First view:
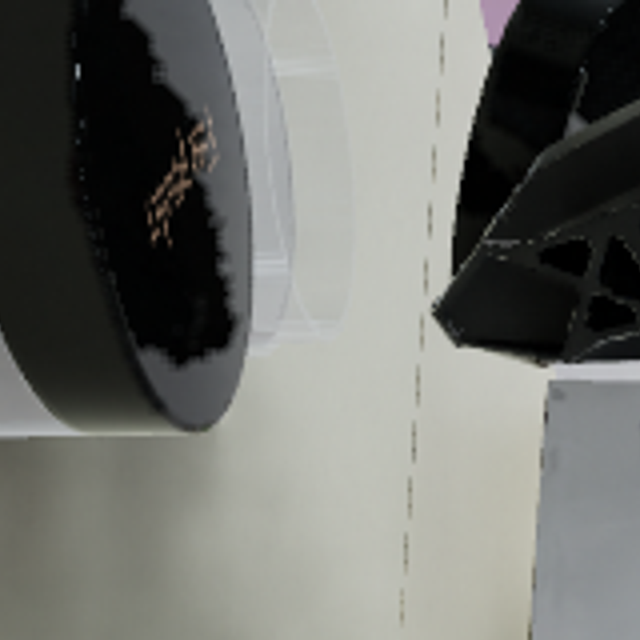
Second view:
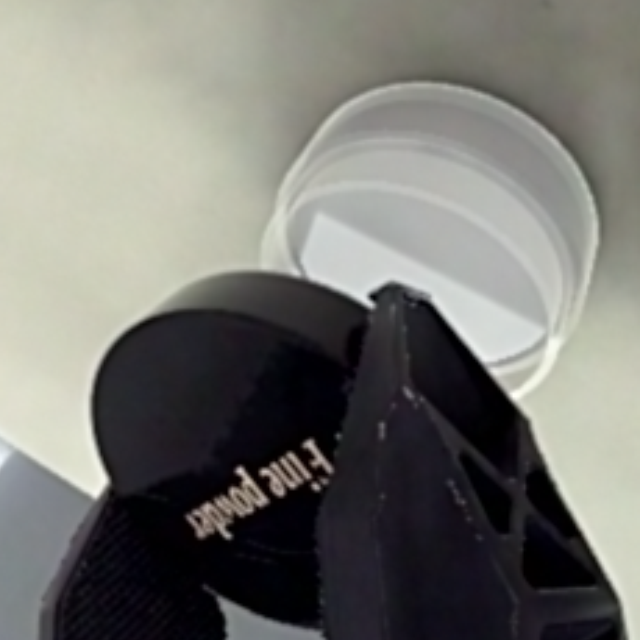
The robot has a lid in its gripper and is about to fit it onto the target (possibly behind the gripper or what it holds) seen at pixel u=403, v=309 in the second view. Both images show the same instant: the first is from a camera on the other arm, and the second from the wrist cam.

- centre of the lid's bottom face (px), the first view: (513,165)
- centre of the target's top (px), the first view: (314,162)
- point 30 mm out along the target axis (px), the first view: (534,160)
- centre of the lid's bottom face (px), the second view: (294,442)
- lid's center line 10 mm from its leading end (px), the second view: (258,488)
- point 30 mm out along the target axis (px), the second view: (322,472)
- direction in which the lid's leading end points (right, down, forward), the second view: [0.48, -0.37, 0.79]
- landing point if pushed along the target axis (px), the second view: (366,307)
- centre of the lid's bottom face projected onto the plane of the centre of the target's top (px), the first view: (325,167)

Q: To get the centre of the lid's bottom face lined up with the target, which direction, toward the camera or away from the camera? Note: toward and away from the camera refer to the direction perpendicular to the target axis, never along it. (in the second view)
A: toward

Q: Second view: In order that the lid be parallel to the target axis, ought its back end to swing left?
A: no

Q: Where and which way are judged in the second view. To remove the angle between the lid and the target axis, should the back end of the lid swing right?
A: yes

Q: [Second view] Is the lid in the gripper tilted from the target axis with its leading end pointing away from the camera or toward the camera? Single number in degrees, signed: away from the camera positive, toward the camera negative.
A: 17

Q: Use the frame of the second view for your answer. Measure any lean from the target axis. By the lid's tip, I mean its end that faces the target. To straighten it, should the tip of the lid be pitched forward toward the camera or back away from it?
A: The tip should be pitched forward toward the camera.
